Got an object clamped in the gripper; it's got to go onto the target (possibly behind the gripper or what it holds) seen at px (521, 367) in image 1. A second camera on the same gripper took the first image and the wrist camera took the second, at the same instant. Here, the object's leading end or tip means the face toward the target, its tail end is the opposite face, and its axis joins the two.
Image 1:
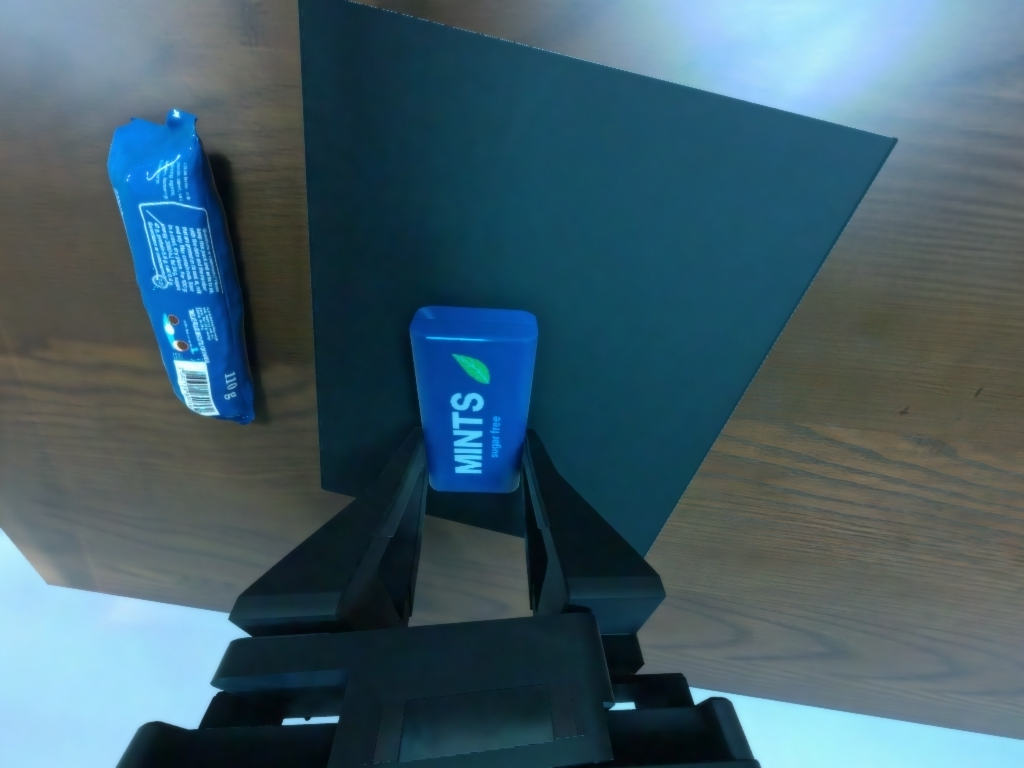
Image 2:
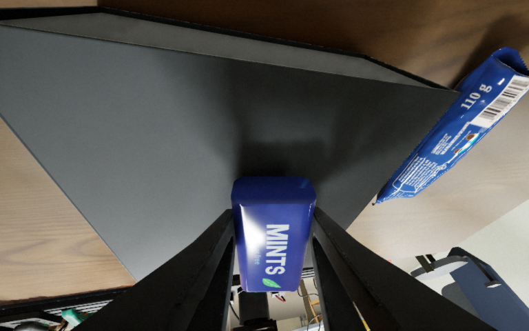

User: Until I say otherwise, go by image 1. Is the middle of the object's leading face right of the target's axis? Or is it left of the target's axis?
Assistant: Left

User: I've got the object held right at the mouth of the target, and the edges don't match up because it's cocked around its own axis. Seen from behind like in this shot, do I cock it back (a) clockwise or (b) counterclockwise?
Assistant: a

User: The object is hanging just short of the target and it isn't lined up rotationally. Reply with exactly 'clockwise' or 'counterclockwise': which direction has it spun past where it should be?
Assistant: counterclockwise

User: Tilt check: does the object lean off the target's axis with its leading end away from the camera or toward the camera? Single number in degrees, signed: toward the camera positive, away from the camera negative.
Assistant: +9

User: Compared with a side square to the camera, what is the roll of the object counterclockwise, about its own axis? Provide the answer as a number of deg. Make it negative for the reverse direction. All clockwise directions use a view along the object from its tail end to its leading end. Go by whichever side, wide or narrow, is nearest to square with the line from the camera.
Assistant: +4

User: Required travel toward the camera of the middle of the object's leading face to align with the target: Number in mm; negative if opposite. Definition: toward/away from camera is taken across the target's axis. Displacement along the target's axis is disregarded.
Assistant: +12.4

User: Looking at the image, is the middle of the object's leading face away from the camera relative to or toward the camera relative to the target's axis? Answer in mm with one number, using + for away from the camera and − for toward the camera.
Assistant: +12.4

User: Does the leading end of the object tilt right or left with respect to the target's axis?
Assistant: Left
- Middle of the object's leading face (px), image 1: (477, 393)
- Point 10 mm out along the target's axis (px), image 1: (519, 377)
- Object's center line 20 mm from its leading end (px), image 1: (473, 427)
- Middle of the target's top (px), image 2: (244, 221)
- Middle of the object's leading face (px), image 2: (270, 225)
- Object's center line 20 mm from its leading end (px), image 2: (271, 254)
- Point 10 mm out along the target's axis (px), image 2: (244, 235)
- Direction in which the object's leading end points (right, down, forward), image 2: [-0.01, -0.51, 0.86]
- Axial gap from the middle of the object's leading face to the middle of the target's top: 10.3 mm
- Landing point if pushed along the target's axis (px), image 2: (268, 211)
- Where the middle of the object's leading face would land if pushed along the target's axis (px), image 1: (481, 382)
